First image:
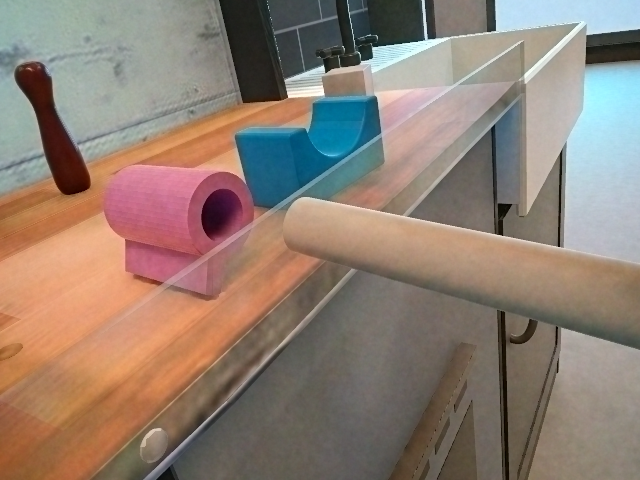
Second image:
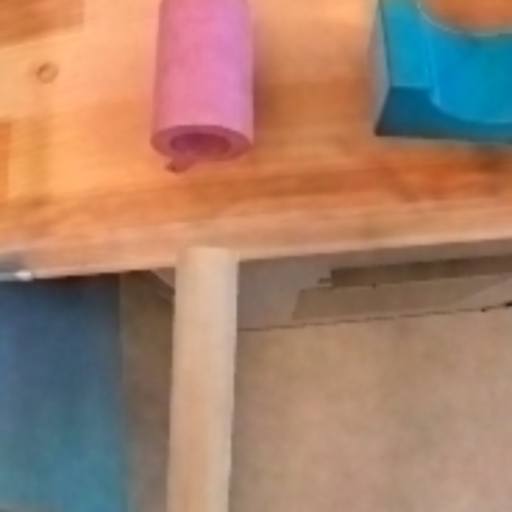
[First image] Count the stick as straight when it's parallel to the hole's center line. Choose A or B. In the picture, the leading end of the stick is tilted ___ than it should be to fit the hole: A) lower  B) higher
B

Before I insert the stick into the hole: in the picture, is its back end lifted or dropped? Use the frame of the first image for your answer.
Dropped

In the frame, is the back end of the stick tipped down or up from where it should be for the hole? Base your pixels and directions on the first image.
down

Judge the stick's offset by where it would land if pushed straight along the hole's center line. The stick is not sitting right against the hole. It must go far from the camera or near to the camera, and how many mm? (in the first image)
Near to the camera, by 2.5 mm.

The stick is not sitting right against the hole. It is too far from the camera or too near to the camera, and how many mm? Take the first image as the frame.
Too far from the camera, by 2.5 mm.

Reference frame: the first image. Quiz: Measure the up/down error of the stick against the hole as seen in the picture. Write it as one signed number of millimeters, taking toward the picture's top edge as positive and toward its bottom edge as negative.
+0.7 mm
